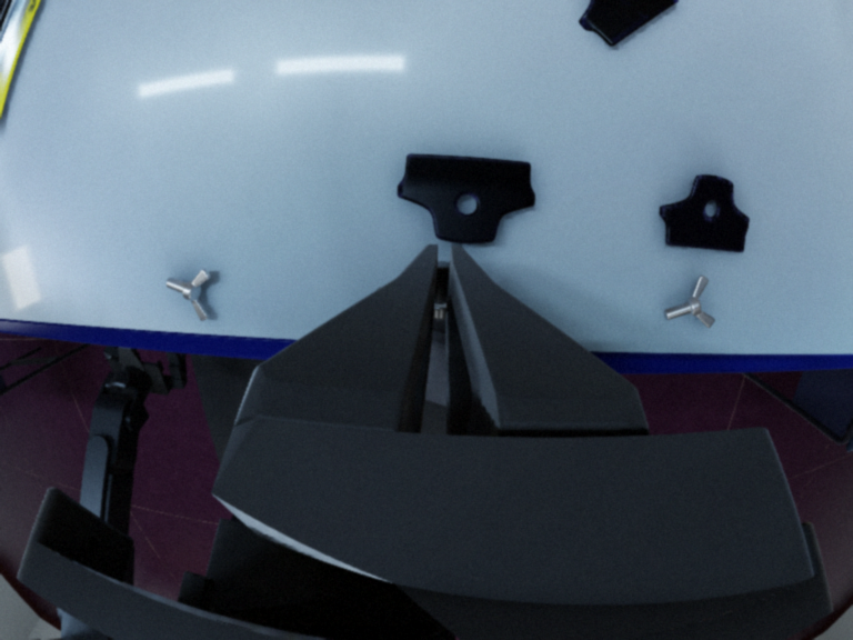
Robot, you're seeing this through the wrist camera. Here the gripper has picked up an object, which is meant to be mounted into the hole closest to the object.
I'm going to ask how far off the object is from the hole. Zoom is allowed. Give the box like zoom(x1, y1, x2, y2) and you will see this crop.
zoom(350, 210, 560, 420)
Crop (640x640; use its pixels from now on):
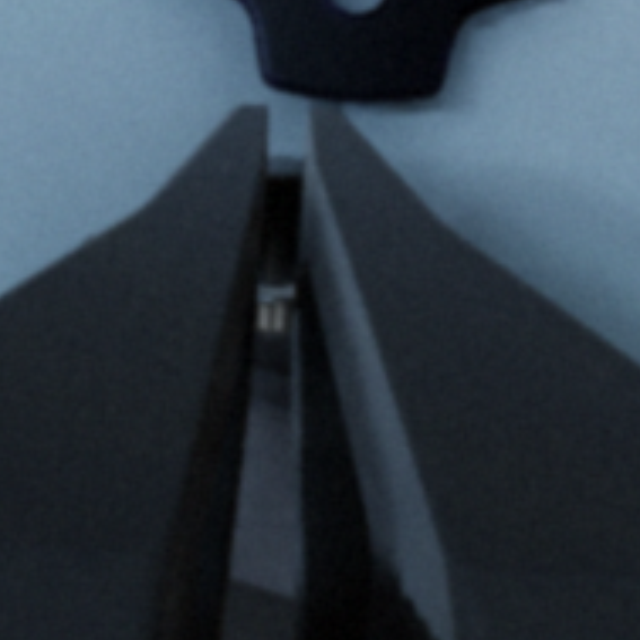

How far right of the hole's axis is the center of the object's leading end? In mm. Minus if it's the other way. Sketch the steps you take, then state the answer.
Leading end at x=268, y=374, hole at x=330, y=360
Gap along the axis ≈ 0.7 mm
Pushed straight in, it lands at x=268, y=379
Its miss has a component of 60.4 px left
Scale that way ≈ 9.65 px/mm
Offset = 60.4 / 9.65 = 6.3 mm
Answer: -6.3

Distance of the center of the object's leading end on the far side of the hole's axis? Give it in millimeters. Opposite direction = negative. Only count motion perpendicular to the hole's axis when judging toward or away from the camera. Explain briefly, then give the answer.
Leading end at x=268, y=374, hole at x=330, y=360
Gap along the axis ≈ 0.7 mm
Pushed straight in, it lands at x=268, y=379
Its miss has a component of 23.6 px closer to the camera
Scale that way ≈ 6.06 px/mm
Offset = 23.6 / 6.06 = 3.9 mm
Answer: -3.9
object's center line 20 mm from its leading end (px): x=280, y=202
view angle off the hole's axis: 52°
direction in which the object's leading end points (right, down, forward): [-0.04, 0.82, 0.57]
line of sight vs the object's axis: 53°
